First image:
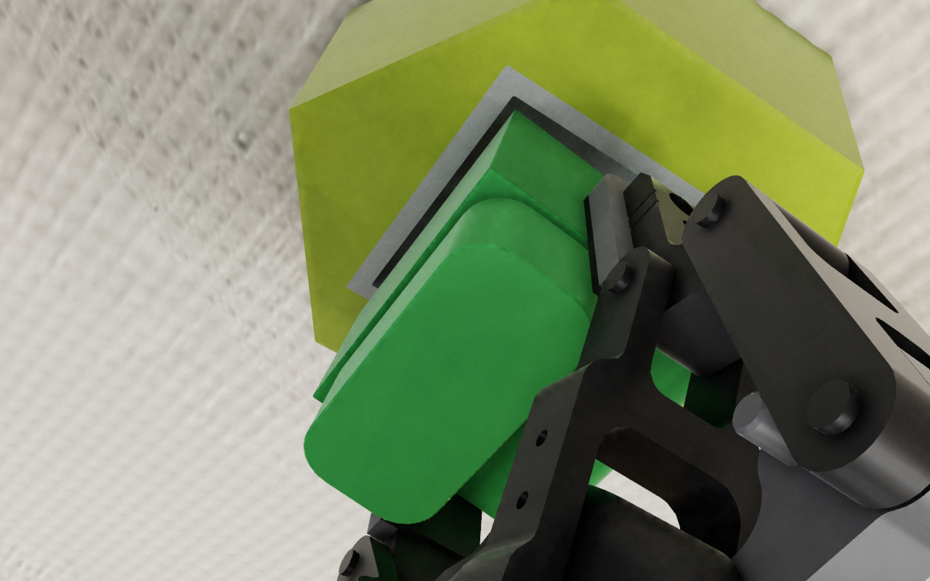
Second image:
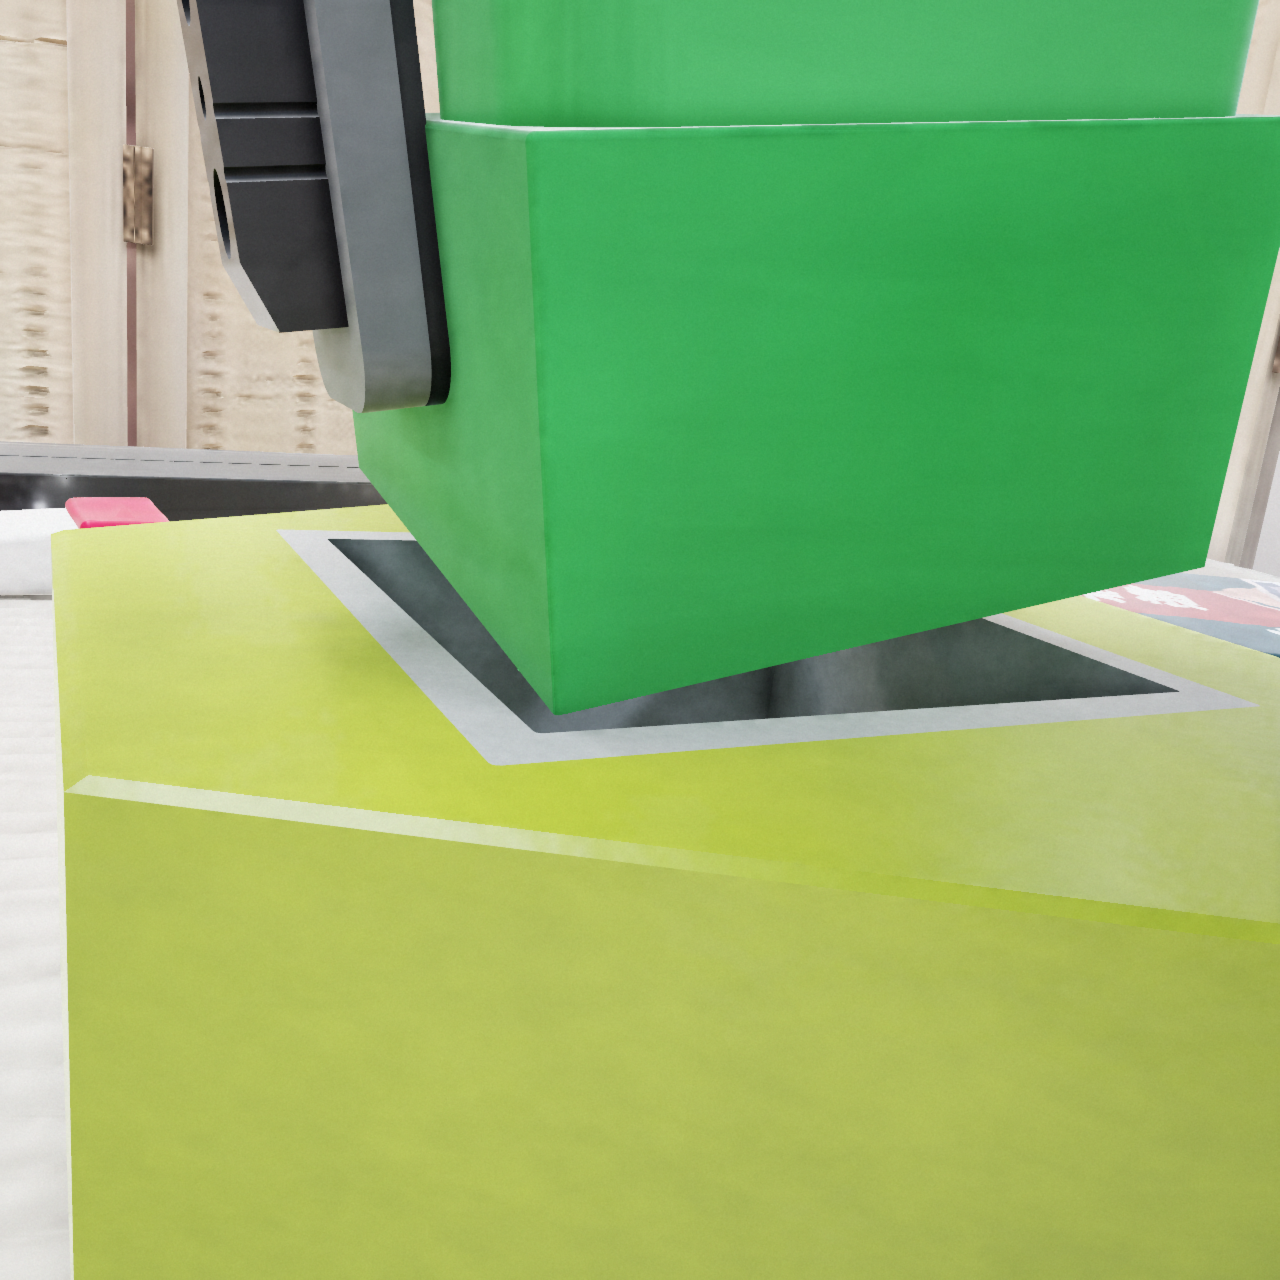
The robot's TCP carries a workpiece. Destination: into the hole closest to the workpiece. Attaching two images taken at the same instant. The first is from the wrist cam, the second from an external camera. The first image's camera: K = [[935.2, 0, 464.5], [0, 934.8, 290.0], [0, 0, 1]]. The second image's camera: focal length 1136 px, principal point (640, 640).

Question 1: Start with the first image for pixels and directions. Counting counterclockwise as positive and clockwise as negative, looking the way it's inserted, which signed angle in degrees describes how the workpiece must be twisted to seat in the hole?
2°
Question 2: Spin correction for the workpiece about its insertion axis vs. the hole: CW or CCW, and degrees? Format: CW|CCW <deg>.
CCW 2
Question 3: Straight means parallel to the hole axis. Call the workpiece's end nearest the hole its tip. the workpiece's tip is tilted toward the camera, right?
no
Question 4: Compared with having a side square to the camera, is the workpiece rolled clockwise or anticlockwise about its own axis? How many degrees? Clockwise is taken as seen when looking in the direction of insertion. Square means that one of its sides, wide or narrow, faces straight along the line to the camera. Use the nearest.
clockwise, 27 deg
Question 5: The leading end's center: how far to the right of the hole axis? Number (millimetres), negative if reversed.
-1.0
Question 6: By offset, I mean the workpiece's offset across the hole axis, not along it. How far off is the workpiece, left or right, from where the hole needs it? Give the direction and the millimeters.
1.0 mm left
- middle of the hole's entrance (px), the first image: (552, 269)
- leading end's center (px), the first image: (543, 298)
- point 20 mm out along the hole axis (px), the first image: (544, 326)
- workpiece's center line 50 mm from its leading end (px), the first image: (518, 424)
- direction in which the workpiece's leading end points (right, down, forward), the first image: [0.17, -0.45, 0.88]
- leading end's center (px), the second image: (732, 510)
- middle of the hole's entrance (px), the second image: (709, 607)
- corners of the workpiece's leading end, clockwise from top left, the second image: (358, 466), (823, 404), (1207, 566), (554, 716)
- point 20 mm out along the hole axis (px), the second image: (734, 413)
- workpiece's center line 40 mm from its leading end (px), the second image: (747, 72)
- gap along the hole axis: 10.4 mm
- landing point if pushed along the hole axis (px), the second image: (719, 609)
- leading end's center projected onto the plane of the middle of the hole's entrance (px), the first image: (548, 269)
